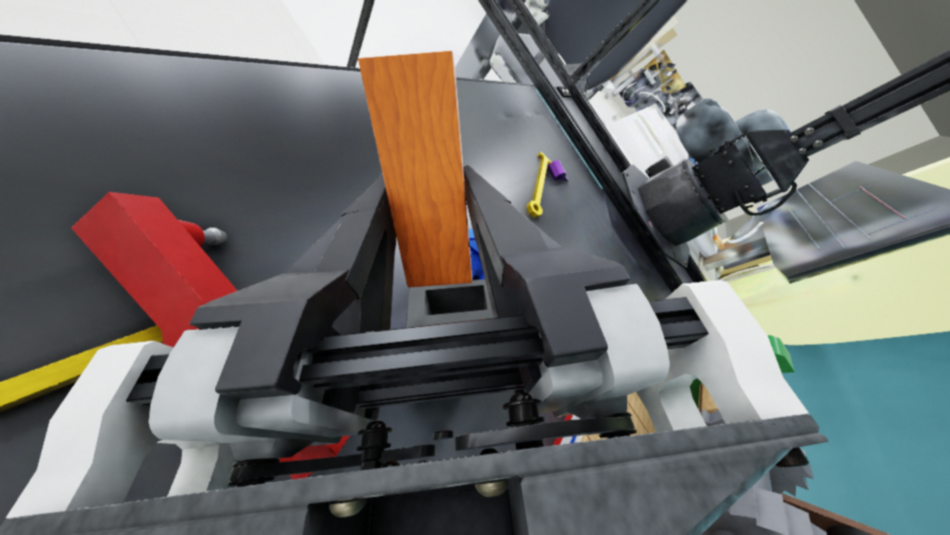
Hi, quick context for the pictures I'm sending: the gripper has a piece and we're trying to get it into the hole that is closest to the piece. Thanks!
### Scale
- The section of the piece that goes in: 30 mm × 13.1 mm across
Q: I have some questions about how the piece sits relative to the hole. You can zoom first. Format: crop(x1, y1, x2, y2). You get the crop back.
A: crop(230, 0, 660, 430)
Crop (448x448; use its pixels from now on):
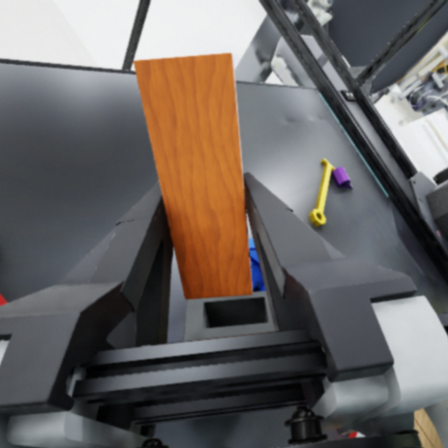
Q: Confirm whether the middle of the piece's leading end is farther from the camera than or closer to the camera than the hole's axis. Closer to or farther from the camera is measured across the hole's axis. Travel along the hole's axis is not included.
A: Closer
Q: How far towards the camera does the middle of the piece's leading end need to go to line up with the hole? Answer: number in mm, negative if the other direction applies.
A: -8
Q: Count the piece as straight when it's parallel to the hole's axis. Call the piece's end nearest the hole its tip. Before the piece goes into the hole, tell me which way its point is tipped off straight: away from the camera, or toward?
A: Toward
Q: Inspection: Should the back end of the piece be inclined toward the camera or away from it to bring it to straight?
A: The back end should be inclined 21.3° toward the camera.
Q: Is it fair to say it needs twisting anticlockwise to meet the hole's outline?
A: Yes
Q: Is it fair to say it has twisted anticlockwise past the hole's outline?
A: No
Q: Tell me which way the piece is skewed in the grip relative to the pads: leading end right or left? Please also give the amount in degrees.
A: 0.1° left
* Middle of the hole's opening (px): [234, 312]
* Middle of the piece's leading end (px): [219, 292]
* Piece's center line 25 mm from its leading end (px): [212, 240]
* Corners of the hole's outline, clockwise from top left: [203, 302], [264, 296], [268, 322], [202, 328]
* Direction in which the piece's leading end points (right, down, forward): [0.07, 0.90, 0.42]
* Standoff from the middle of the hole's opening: 26 mm
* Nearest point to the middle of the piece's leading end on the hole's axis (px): [230, 279]
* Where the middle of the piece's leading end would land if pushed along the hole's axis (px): [225, 325]
